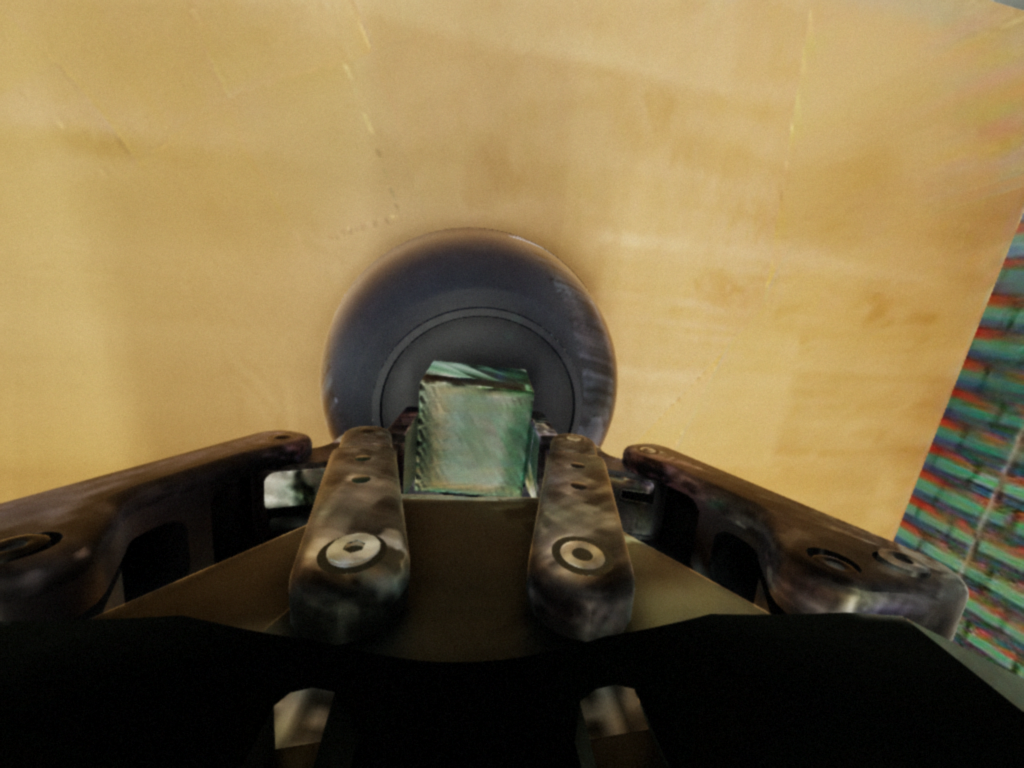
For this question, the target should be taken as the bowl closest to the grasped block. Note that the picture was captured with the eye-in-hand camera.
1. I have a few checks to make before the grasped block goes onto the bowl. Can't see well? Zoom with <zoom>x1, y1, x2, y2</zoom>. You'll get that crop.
<zoom>280, 100, 730, 550</zoom>
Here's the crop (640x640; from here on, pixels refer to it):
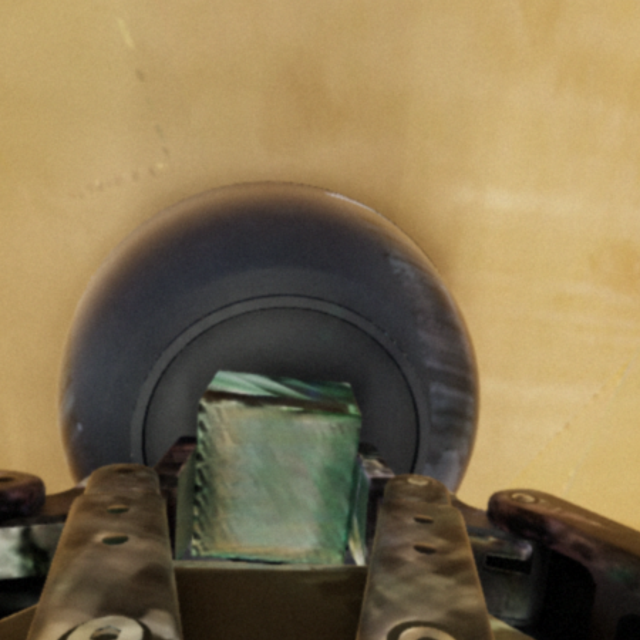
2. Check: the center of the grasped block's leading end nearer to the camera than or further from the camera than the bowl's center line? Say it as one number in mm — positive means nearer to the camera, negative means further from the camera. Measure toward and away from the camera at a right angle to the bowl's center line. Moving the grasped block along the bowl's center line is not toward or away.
+4
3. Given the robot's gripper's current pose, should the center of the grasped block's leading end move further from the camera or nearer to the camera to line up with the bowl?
Further
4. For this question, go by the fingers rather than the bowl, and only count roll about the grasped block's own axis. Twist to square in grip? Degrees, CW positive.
-2°
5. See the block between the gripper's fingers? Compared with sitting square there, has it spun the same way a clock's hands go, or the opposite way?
It has spun the same way as a clock's hands, by 2°.
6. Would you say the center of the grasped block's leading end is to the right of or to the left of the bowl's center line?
Left
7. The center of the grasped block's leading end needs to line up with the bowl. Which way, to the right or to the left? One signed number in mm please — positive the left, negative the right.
-3
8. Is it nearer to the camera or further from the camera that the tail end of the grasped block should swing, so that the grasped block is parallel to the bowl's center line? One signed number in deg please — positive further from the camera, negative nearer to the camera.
0
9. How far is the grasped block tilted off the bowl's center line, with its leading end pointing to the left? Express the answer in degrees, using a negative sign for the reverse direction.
-5
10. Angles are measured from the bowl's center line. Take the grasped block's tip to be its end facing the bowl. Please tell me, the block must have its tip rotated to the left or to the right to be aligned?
To the left.
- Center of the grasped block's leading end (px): (279, 444)
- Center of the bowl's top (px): (289, 443)
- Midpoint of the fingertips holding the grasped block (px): (274, 473)
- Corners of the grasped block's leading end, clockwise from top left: (217, 370), (352, 383), (336, 511), (209, 502)
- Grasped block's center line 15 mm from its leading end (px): (278, 463)
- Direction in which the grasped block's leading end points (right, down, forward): [-0.07, -0.27, 0.96]
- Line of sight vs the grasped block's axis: 20°
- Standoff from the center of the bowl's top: 10 mm
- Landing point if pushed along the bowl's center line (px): (277, 433)
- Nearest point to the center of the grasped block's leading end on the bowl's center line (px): (292, 454)
